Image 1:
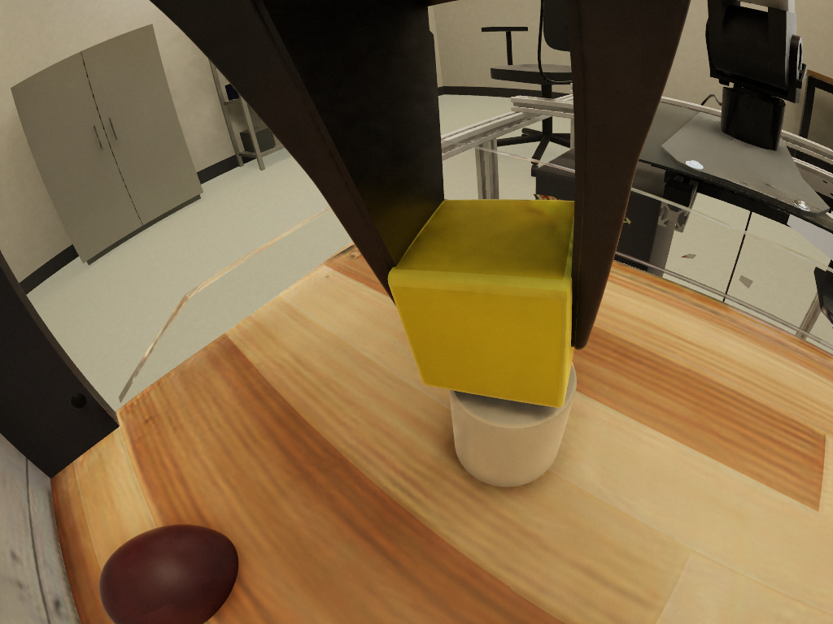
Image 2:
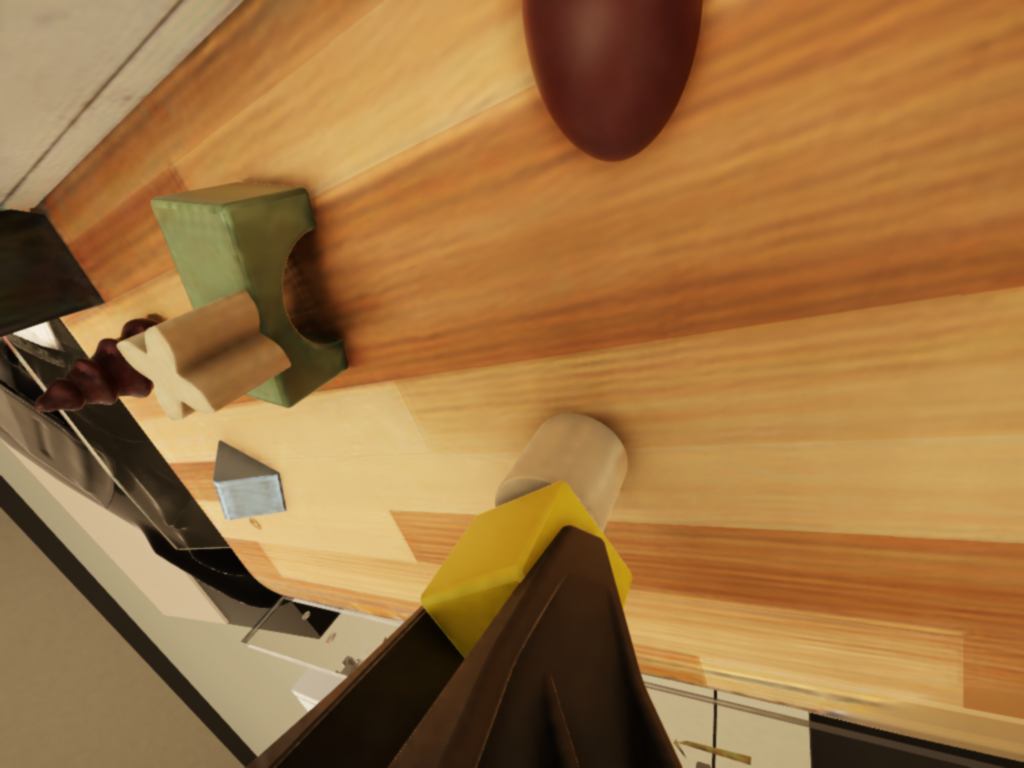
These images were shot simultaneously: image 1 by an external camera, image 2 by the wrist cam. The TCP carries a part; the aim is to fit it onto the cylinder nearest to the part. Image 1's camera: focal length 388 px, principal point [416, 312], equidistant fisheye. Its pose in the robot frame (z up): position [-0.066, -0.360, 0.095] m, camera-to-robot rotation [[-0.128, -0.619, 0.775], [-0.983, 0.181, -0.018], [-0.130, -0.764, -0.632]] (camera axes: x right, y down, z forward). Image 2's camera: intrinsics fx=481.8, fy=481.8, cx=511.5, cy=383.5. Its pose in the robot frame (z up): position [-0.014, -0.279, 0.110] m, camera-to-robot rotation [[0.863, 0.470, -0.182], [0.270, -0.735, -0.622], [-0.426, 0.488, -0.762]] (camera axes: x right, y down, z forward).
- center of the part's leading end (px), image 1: [507, 346]
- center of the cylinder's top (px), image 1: [513, 371]
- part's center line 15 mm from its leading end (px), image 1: [501, 293]
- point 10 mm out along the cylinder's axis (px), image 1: [515, 339]
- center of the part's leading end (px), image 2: [551, 542]
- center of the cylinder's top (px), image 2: [543, 522]
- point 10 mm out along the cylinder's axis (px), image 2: [527, 551]
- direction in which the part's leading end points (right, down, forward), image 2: [0.39, -0.41, 0.82]
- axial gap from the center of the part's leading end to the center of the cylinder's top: 4.0 mm
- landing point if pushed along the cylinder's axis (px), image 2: [557, 530]
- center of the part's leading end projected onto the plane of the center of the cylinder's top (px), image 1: [507, 359]
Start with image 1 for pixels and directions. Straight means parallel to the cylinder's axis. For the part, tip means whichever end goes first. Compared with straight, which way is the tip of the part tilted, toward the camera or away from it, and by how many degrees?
Away from the camera, 2°
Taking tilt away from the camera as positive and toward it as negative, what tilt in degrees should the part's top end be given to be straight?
+2°
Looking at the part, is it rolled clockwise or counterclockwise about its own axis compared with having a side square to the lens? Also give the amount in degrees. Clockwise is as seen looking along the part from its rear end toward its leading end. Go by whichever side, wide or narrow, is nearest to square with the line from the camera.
18° clockwise
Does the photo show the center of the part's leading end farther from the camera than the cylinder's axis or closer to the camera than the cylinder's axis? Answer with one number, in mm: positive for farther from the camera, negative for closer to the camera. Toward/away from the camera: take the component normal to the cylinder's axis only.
3.7
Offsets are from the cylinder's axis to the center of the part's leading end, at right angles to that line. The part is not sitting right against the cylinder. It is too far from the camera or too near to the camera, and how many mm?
Too far from the camera, by 3.7 mm.
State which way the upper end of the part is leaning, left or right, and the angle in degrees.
Left, 6 degrees
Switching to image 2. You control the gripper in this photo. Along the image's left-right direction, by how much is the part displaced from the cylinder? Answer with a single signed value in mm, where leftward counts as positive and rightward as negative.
-4.0 mm
